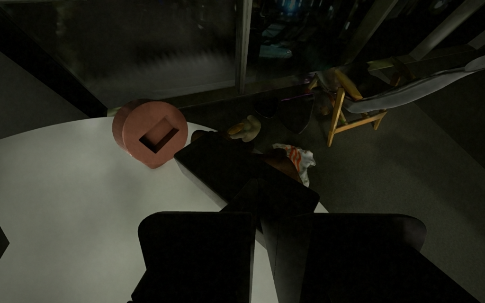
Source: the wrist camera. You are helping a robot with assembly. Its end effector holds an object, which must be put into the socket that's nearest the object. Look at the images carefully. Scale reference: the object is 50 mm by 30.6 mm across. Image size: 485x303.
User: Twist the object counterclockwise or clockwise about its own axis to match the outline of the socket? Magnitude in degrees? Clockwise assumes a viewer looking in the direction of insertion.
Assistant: 12° counterclockwise
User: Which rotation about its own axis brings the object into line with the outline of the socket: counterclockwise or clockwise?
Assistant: counterclockwise
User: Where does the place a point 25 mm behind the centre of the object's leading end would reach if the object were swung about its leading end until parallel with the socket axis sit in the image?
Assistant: (212, 157)
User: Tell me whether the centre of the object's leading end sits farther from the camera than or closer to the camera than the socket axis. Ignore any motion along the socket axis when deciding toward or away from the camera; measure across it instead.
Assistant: closer
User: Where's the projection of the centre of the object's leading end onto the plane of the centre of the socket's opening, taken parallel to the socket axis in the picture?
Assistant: (156, 133)
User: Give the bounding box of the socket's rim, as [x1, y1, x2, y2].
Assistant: [138, 114, 179, 154]
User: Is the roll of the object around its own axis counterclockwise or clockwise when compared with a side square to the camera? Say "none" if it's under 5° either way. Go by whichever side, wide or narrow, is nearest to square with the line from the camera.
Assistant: clockwise
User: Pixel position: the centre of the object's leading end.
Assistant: (196, 150)
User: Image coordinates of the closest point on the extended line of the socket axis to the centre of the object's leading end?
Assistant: (200, 151)
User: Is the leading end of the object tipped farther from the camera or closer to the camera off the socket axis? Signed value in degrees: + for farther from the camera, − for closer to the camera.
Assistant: -5
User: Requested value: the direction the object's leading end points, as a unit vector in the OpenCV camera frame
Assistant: [-0.77, -0.47, 0.44]
